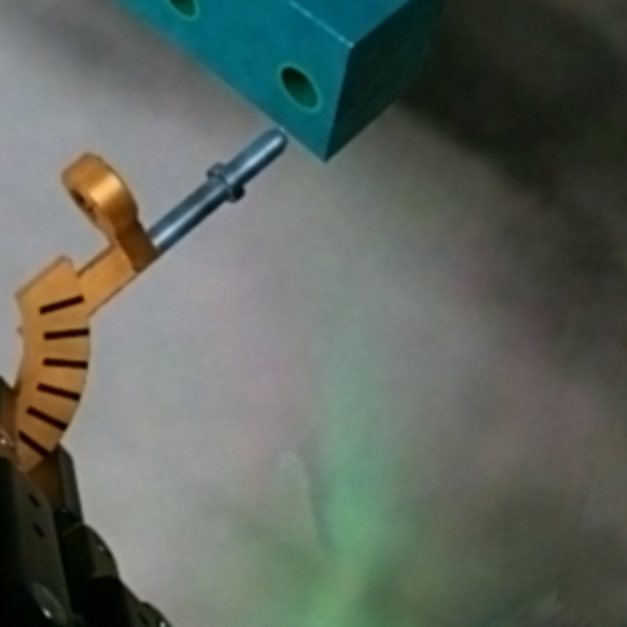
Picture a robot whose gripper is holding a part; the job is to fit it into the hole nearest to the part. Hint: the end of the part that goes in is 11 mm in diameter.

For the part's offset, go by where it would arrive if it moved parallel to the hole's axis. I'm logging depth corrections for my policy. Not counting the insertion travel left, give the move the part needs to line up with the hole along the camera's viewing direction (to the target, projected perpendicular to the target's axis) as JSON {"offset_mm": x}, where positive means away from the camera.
{"offset_mm": 3}
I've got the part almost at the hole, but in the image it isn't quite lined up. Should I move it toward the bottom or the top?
top
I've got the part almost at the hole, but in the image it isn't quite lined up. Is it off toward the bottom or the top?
bottom
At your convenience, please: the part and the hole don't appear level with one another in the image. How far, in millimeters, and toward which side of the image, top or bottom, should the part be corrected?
Toward the top, 7 mm
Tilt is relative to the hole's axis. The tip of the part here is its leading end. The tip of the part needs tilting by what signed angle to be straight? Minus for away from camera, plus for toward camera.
-3°
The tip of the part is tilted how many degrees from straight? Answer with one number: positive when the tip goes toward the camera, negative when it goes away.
+3°
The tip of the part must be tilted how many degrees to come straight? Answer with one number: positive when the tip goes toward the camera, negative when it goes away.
-3°
